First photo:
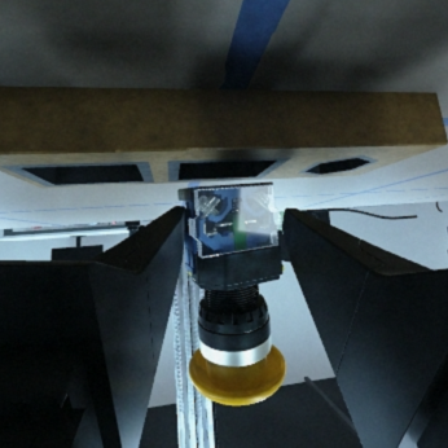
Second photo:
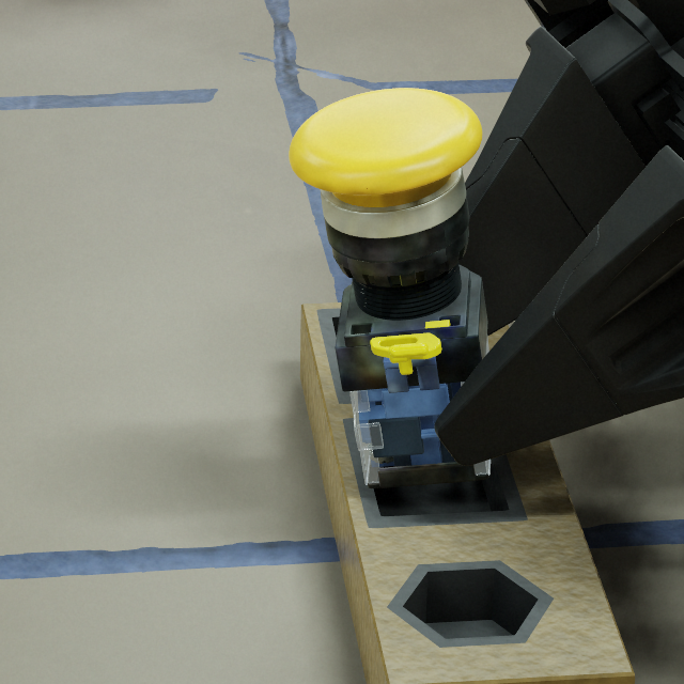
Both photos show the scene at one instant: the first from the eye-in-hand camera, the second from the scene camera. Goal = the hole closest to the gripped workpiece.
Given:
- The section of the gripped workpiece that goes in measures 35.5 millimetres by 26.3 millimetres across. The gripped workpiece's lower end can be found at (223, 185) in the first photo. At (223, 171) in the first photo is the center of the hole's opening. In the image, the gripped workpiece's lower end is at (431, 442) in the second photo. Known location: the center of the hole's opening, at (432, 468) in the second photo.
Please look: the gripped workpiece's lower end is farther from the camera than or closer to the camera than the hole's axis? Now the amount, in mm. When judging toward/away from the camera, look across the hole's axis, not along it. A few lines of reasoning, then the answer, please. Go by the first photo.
The first photo: leading end at (223, 185), hole at (223, 171)
The second photo: leading end at (431, 442), hole at (432, 468)
Let g be the gap along the axis, d the offset away from the first photo's camera, and s the offset to the right in the first photo
s ≈ -0.6 mm
In the first photo it looks 5.9 mm out along the axis: 0.97 g + 0.24 d = 5.9
In the second photo it looks -0.3 mm across the axis (right is positive): -0.93 d + 0.37 s = -0.3
Solving: g = 6.1 mm, d = 0.1 mm
Answer: 0.1 mm farther

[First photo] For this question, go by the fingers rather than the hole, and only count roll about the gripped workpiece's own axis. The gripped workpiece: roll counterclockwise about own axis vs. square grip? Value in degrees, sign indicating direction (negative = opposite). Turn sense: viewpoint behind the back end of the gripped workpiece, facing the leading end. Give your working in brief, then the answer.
Across its leading end, its midline runs from (183, 188) to (258, 183)
Square in the fingers, that would run from (182, 188) to (263, 182)
So it's rolled about 19° clockwise
Answer: -19

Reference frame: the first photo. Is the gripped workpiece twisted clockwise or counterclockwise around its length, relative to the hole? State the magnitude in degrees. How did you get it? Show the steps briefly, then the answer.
Across its leading end, its midline runs from (183, 188) to (258, 183)
Matched to the hole, that would run from (181, 188) to (262, 183)
So it's rolled about 11° clockwise
Answer: 11° clockwise

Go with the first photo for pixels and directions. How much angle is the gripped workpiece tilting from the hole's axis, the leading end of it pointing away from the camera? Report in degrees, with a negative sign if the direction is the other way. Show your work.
If it were straight, the gripped workpiece would be seen about 79° from end-on
It's seen about 89° from end-on
Its back end leans 89 - 79 = 10° farther from the camera, so its leading end points closer to the camera
Answer: -10
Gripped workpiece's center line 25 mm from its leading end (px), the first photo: (227, 247)
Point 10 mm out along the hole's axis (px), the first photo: (225, 195)
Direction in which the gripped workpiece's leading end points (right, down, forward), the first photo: [-0.07, -1.00, 0.01]
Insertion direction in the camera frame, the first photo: [-0.07, -0.98, 0.18]
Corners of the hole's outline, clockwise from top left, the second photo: (358, 427), (481, 422), (509, 510), (380, 516)
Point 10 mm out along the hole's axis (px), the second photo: (433, 427)
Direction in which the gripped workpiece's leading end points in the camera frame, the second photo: [0.15, 0.84, 0.51]
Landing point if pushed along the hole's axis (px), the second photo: (430, 466)
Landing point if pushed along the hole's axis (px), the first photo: (221, 171)
